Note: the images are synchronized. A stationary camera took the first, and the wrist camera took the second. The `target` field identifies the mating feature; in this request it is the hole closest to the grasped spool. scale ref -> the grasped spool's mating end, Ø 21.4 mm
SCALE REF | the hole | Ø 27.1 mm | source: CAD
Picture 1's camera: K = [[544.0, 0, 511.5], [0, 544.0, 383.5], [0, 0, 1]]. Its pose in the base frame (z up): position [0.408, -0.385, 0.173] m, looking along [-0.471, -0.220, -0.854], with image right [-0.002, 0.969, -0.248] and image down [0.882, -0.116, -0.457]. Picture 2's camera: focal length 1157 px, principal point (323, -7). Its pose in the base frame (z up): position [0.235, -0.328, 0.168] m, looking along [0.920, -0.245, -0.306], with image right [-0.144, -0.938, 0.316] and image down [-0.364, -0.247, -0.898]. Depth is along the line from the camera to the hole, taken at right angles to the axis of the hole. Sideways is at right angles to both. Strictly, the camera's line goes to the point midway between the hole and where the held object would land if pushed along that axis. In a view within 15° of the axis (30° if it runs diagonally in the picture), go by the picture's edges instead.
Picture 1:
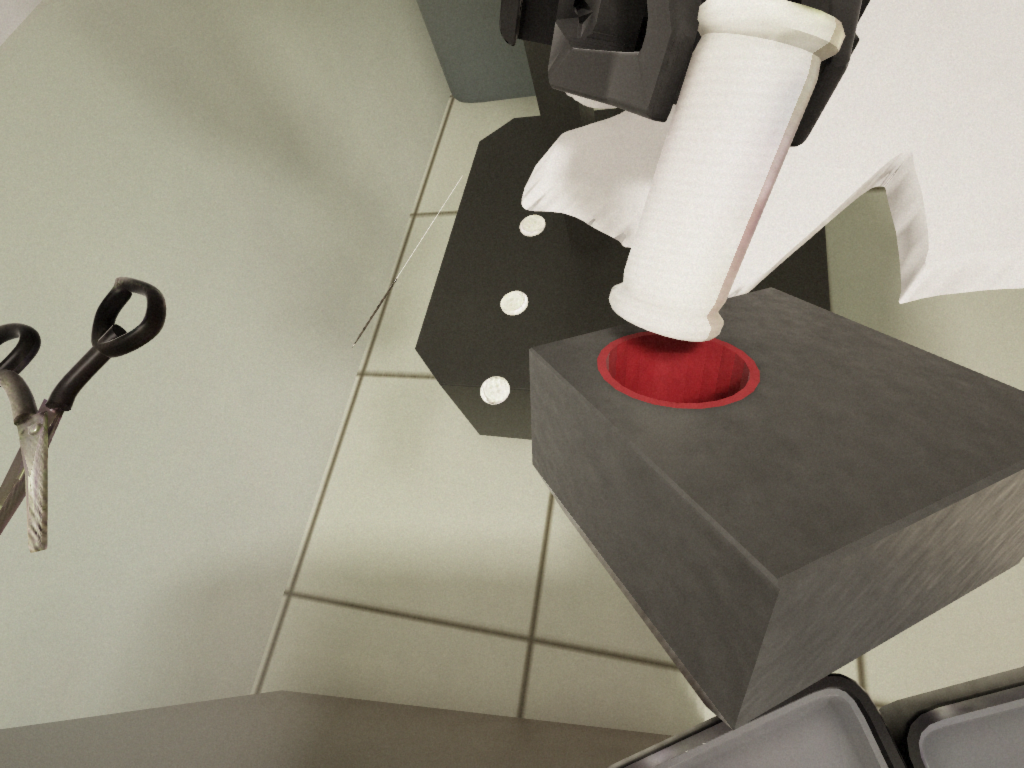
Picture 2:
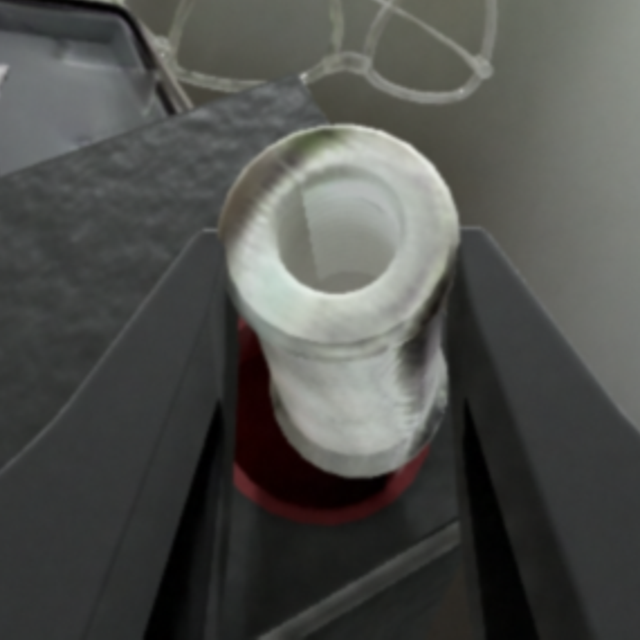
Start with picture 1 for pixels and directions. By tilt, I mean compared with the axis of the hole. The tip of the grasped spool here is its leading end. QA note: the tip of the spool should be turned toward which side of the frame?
Right
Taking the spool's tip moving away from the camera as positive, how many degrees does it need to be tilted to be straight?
8°
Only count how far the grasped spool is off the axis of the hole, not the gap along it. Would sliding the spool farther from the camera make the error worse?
Yes
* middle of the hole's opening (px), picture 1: (675, 364)
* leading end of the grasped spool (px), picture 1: (661, 318)
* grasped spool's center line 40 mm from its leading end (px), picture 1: (748, 86)
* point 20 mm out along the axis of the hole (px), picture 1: (688, 267)
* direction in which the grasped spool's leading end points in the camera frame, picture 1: [-0.22, 0.87, 0.45]
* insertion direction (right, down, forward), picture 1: [0.04, 0.85, 0.52]
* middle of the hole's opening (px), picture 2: (318, 398)
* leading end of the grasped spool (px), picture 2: (359, 386)
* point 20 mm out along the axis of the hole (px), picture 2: (349, 337)
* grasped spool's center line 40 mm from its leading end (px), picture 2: (337, 271)
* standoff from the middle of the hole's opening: 9.2 mm
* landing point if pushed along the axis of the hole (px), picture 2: (344, 411)
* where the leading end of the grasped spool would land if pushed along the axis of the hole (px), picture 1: (657, 360)
